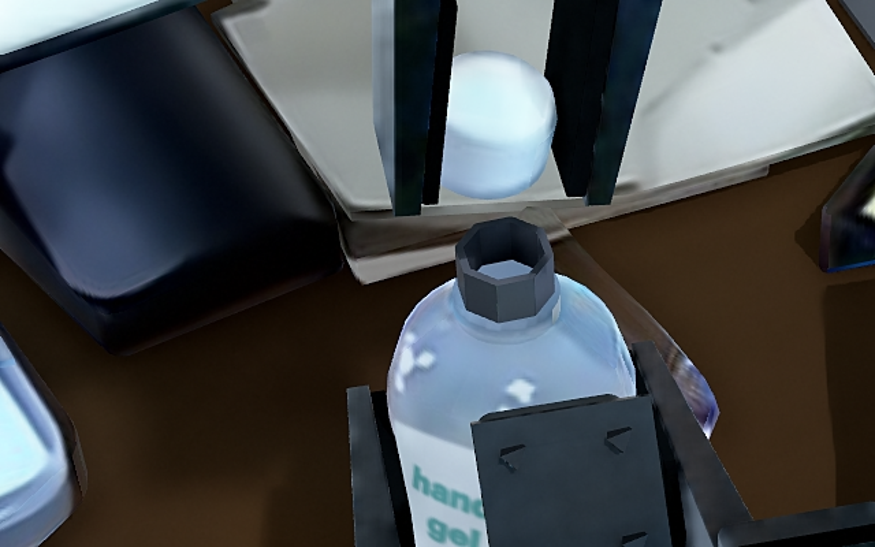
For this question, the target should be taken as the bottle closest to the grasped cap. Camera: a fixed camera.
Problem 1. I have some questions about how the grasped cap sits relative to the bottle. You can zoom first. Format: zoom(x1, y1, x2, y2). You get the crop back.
zoom(240, 0, 630, 390)
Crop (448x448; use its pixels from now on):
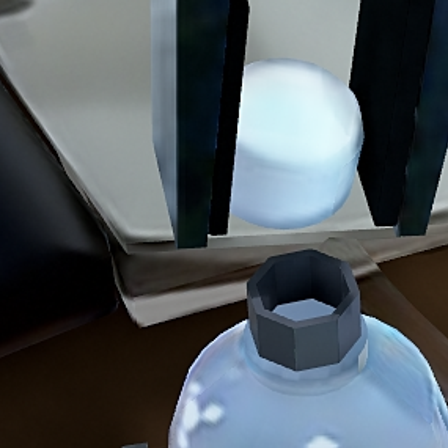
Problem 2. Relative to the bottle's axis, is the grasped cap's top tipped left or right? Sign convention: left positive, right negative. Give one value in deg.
-10
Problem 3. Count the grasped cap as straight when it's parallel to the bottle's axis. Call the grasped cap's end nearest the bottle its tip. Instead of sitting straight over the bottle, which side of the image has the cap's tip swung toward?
Left
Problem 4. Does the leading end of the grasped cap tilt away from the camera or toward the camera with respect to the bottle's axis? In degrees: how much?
10° away
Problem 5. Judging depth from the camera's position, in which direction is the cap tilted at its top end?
Toward the camera's position
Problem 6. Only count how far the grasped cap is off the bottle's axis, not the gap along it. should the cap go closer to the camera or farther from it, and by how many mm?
farther from the camera, 2.9 mm
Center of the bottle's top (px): [302, 287]
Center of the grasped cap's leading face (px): [277, 168]
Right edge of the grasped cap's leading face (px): [353, 171]
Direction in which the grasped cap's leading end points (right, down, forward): [-0.11, 0.58, 0.80]
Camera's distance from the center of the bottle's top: 38.7 cm
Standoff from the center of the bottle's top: 26.5 mm
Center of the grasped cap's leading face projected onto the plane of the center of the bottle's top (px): [286, 301]
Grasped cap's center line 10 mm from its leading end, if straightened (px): [273, 114]
